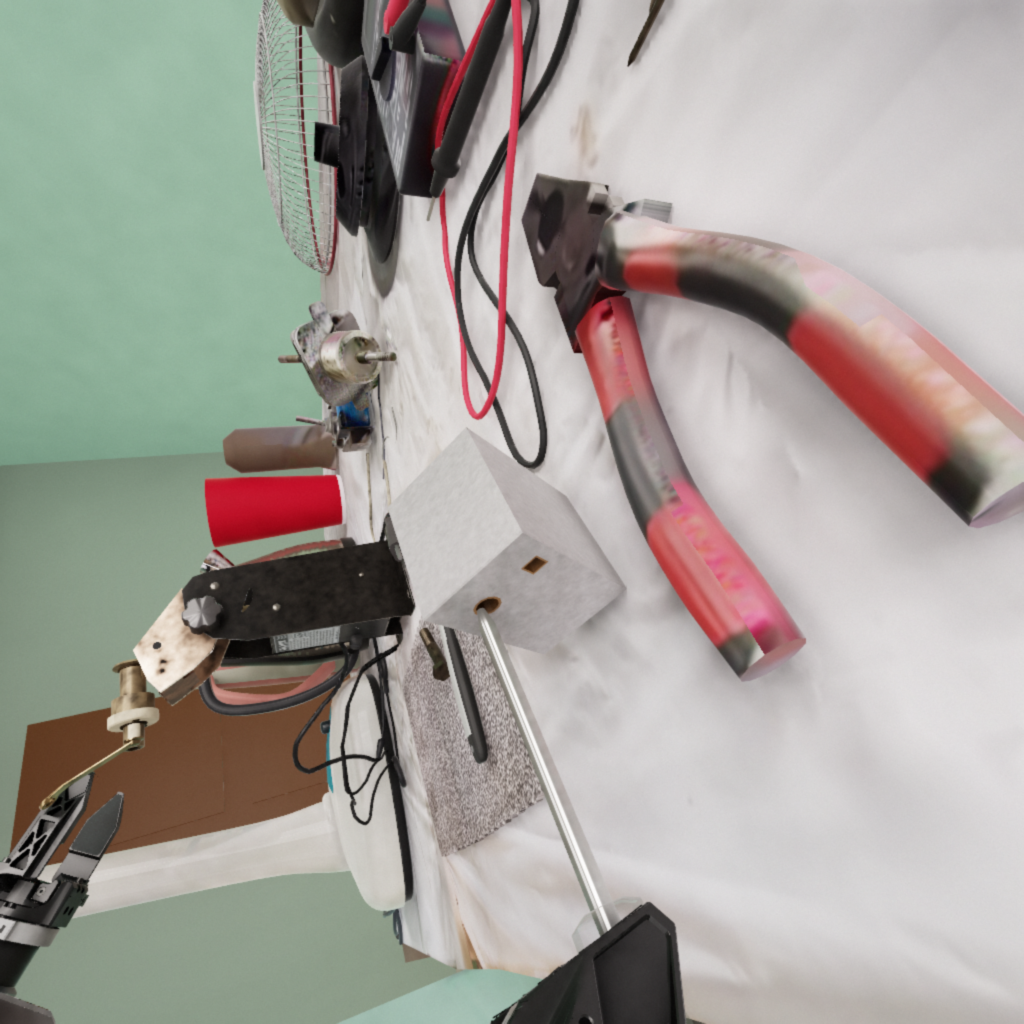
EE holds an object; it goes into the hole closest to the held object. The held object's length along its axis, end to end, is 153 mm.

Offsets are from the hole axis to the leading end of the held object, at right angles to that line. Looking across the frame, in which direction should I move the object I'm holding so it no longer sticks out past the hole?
To the right.
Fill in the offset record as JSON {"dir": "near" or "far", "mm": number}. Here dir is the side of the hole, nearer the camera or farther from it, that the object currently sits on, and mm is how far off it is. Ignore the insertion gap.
{"dir": "near", "mm": 3}
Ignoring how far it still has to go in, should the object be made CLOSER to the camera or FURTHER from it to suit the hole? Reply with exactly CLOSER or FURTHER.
FURTHER
